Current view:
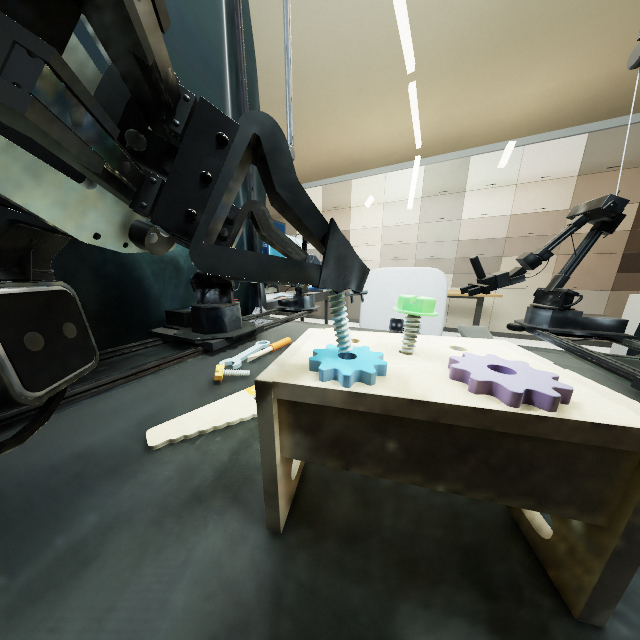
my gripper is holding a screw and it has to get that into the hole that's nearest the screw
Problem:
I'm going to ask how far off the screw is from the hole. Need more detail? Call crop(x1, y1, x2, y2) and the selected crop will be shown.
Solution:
crop(290, 280, 390, 380)
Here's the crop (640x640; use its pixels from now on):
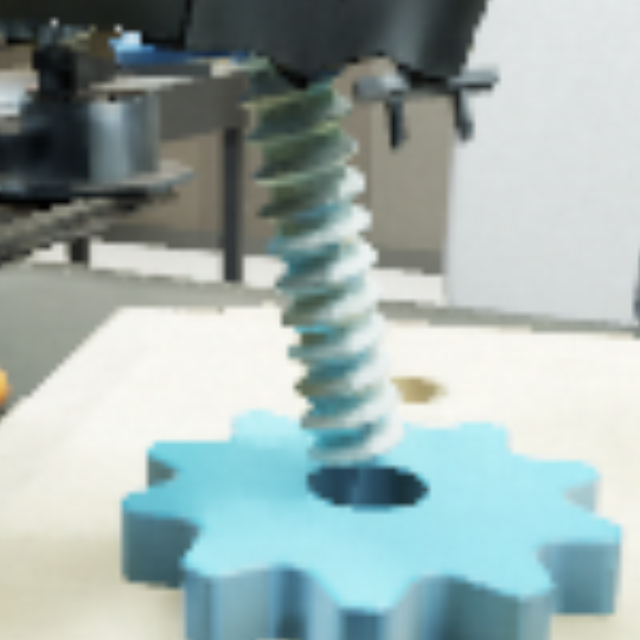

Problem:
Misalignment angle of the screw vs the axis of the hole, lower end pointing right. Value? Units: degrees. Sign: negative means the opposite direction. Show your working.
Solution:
Lower end at (357, 450)
30 mm back along its center line: (311, 189)
If it were straight, that would be at (365, 181)
The difference has a component of 53.8 px left
At about 9.64 px/mm, that's 53.8 / 9.64 = 5.6 mm
Its rear end leans asin(5.6 / 30) = 11° that way, so its lower end points right
Answer: 11

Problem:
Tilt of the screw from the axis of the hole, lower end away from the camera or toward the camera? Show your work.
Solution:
If it were straight, the screw would be seen about 69° from end-on
It's seen about 65° from end-on
Its rear end leans 69 - 65 = 4° toward the camera, so its lower end points away from the camera
Answer: Away

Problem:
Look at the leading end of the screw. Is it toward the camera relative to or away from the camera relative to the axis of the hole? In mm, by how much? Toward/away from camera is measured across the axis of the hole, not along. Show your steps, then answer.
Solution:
Lower end at (357, 450), hole at (367, 484)
Gap along the axis ≈ 3.3 mm
Pushed straight in, it lands at (356, 478)
Its miss has a component of 5.1 px away from the camera
Scale that way ≈ 3.57 px/mm
Offset = 5.1 / 3.57 = 1.4 mm
Answer: Away, 1.4 mm

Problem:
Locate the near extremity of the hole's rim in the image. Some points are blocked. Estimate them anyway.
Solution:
(366, 509)

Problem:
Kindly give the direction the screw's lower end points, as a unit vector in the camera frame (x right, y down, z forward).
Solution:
[0.19, 0.95, 0.26]

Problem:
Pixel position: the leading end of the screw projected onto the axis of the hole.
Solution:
(368, 456)
